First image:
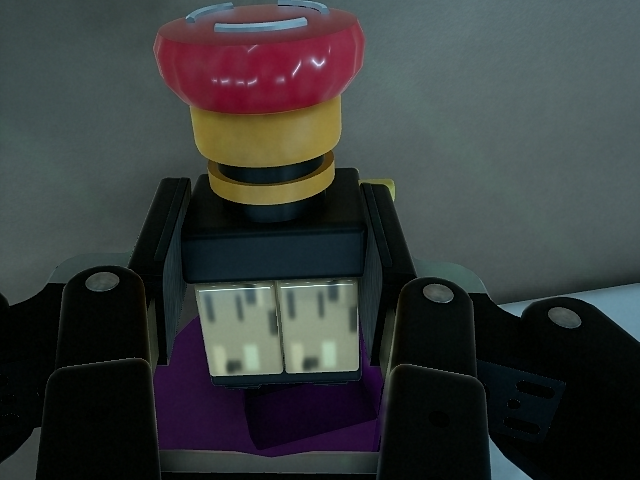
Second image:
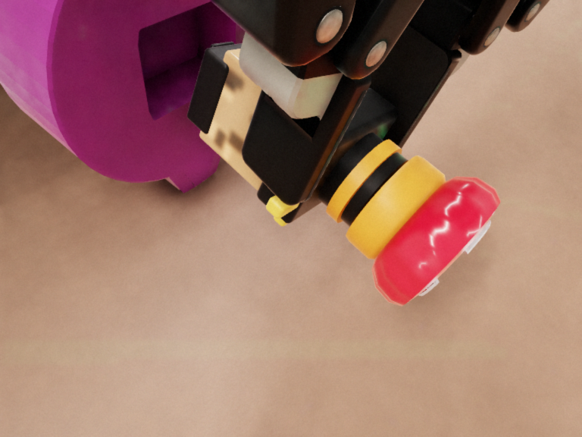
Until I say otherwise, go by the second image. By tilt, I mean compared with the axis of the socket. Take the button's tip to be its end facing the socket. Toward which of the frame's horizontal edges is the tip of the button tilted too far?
Toward the top edge

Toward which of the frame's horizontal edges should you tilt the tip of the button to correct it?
Toward the bottom edge

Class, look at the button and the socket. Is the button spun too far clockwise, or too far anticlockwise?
clockwise

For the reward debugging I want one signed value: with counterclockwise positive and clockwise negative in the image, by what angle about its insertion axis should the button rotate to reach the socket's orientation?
15°

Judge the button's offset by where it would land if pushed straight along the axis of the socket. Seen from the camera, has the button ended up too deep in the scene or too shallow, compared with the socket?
Too deep

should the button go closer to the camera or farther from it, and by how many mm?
closer to the camera, 4.3 mm

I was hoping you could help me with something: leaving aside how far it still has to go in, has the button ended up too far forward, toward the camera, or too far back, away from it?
back

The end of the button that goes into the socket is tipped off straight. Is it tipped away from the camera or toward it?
toward

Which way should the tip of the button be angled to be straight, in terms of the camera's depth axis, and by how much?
Away from the camera, 4°

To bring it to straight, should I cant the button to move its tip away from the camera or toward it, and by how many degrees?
Tip away from the camera, 4°

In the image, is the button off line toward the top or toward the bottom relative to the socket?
Toward the top

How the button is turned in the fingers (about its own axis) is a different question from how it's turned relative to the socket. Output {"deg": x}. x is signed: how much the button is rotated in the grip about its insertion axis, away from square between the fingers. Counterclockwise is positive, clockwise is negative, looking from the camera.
{"deg": -3}

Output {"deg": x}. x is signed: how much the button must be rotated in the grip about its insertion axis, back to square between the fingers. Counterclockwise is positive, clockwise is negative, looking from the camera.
{"deg": 3}

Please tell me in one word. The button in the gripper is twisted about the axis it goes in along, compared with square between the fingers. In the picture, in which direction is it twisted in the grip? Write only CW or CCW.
CW
